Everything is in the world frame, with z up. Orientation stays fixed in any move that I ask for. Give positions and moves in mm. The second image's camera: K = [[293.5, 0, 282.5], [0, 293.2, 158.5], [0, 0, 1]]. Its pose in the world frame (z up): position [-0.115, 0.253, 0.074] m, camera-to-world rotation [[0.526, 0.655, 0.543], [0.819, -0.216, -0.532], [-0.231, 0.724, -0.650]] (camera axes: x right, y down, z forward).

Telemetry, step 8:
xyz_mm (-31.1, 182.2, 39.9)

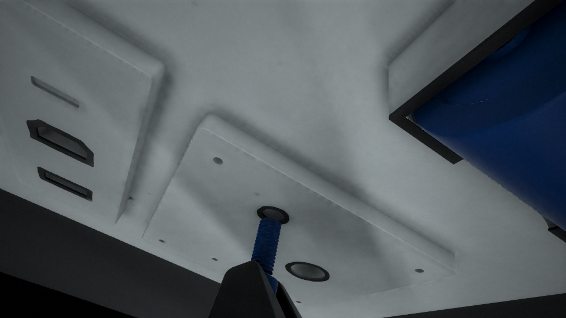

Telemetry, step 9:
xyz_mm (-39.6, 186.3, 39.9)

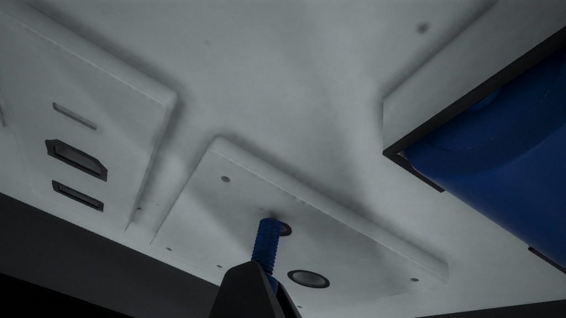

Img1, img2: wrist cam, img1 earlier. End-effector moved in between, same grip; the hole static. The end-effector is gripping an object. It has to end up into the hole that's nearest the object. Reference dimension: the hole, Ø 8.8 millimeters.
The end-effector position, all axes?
(-39.6, 186.3, 39.9)
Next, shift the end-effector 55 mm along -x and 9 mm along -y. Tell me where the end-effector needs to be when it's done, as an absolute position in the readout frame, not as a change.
(-94.6, 177.3, 39.9)
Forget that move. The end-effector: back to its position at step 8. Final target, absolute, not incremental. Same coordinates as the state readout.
(-31.1, 182.2, 39.9)
